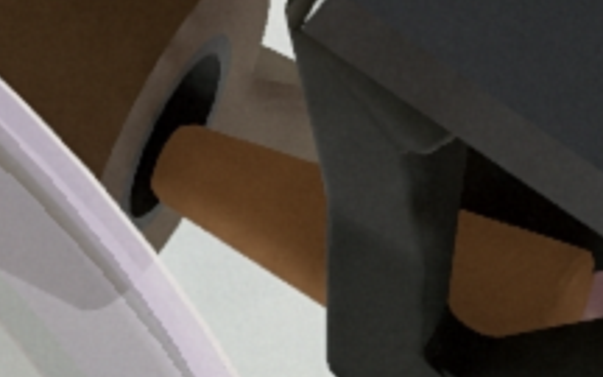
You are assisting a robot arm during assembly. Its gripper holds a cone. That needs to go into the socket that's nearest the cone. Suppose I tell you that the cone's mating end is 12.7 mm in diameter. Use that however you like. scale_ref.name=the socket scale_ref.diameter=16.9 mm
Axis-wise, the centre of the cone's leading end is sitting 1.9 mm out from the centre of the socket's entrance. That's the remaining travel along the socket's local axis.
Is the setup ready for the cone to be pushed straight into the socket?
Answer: Not yet. Move the cone 2.2 mm up in the image and 7.0 mm away from the camera. Then push it straight in.
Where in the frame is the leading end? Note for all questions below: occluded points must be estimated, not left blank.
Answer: (166, 157)
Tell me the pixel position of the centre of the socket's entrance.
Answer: (175, 135)
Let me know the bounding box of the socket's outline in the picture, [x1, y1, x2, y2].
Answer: [129, 53, 220, 217]
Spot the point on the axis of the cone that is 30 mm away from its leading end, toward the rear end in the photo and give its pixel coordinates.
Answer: (456, 294)
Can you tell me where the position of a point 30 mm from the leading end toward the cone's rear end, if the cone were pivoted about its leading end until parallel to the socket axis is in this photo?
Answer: (454, 302)
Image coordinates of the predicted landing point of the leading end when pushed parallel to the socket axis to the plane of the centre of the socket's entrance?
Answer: (147, 148)
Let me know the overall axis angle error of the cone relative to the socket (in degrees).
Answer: 2°
